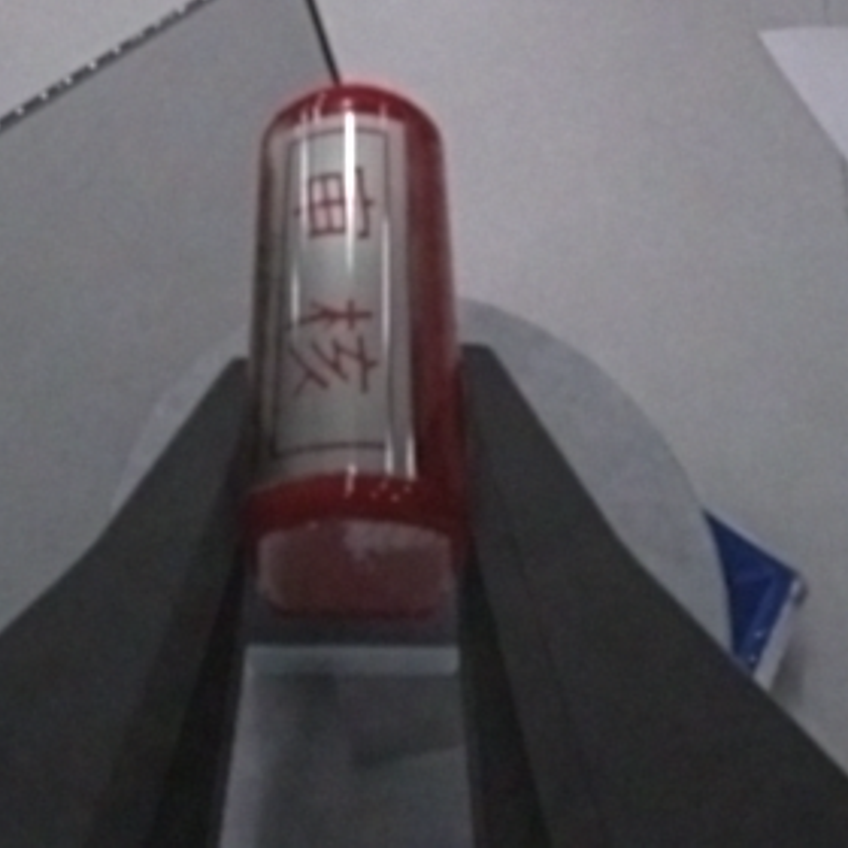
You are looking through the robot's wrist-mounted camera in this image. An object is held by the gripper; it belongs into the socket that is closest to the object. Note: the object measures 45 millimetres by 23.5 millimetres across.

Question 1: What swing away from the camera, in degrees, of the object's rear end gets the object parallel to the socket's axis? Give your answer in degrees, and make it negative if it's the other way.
+16.8
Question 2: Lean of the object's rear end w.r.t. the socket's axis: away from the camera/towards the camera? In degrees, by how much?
Towards, 16.8°
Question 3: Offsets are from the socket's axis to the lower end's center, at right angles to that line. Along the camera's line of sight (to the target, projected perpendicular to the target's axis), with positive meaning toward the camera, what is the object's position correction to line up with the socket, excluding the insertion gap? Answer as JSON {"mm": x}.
{"mm": 1.2}
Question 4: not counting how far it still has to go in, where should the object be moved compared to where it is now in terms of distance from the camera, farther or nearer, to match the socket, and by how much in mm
nearer, 1.2 mm
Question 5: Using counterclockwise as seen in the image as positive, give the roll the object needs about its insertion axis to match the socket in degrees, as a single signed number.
10.8
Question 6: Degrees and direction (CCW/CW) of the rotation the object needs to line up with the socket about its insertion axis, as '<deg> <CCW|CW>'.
10.8 CCW
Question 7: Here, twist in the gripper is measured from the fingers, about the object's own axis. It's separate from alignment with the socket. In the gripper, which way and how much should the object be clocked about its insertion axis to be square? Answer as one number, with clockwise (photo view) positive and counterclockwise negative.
2.6°
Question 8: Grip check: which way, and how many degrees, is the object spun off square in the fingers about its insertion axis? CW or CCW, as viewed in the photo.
CCW 2.6°
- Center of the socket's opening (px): (406, 538)
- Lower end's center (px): (350, 450)
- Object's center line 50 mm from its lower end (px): (354, 283)
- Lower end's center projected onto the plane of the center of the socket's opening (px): (348, 522)
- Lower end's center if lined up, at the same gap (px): (412, 466)
